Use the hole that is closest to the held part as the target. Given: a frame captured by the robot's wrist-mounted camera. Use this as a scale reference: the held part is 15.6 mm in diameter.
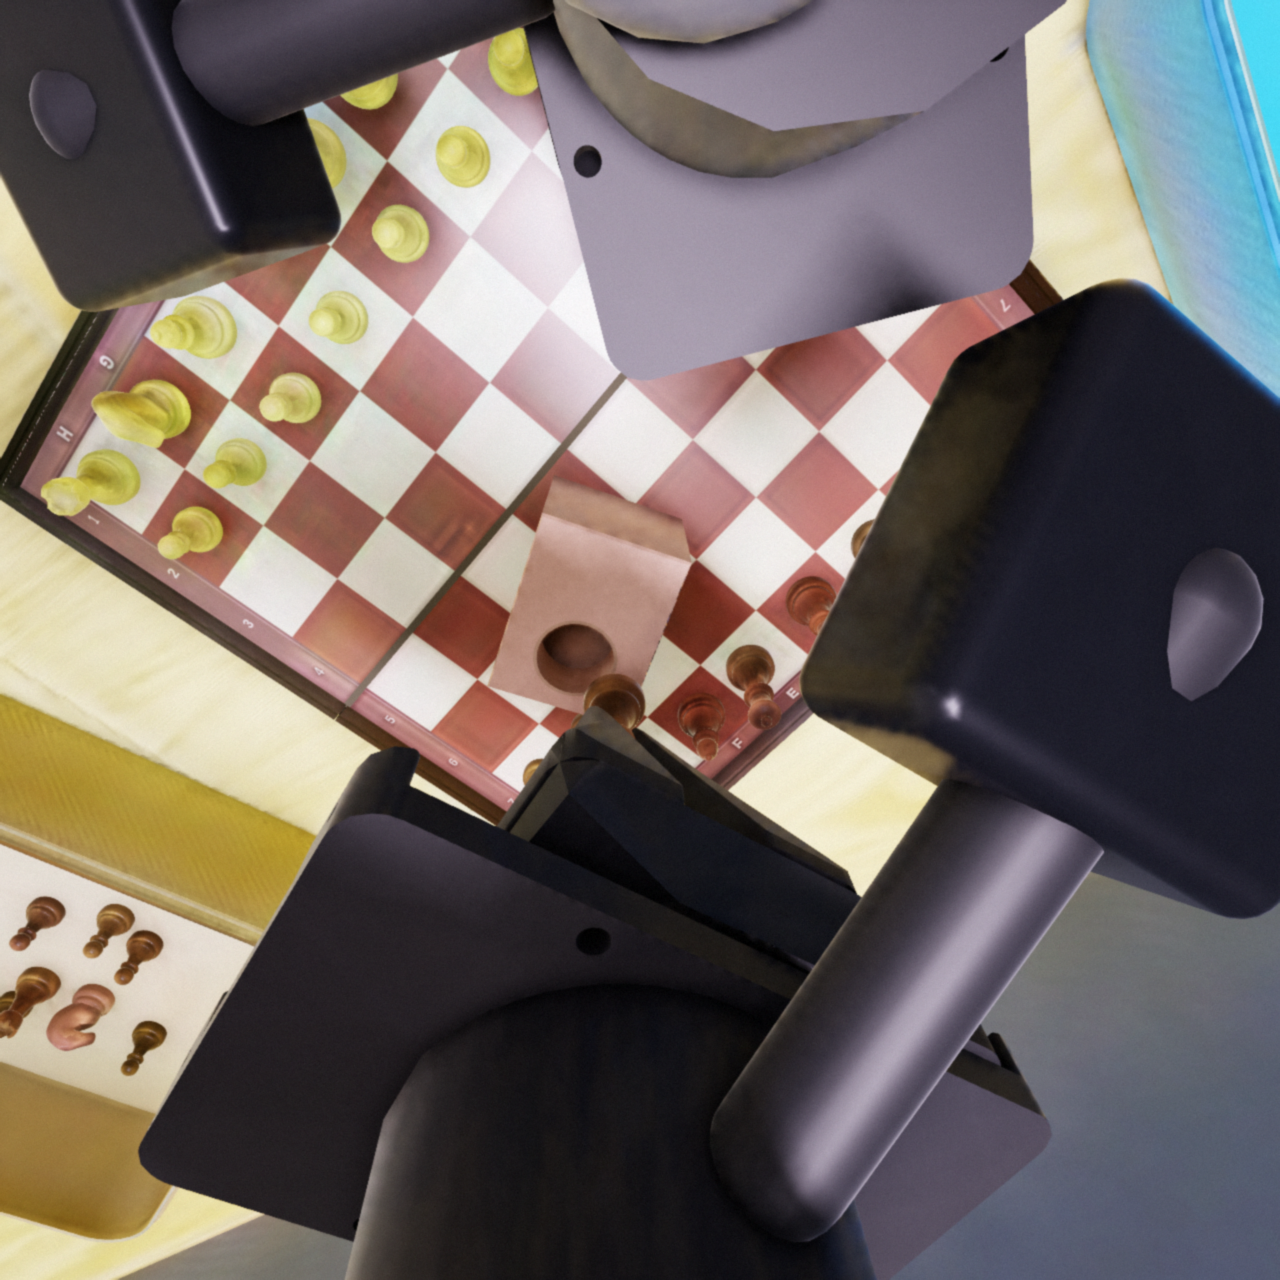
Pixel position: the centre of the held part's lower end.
[614, 699]
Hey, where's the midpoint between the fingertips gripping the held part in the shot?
[603, 738]
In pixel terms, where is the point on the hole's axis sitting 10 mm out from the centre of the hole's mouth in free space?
[573, 676]
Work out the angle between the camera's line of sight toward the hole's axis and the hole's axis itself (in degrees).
27
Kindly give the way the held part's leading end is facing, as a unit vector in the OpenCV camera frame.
[-0.04, -0.42, 0.91]
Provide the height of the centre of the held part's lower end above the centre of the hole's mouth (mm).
15
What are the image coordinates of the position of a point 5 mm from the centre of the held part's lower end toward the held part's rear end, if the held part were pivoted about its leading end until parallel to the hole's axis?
[614, 709]
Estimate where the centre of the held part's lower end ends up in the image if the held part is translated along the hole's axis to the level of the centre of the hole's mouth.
[614, 672]
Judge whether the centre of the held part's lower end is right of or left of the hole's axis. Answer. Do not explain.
Right
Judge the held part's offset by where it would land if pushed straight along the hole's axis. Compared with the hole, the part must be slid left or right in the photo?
Left
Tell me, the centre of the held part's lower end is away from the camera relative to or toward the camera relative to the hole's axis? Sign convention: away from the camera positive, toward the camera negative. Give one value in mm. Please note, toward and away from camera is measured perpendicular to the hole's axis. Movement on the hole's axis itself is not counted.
3
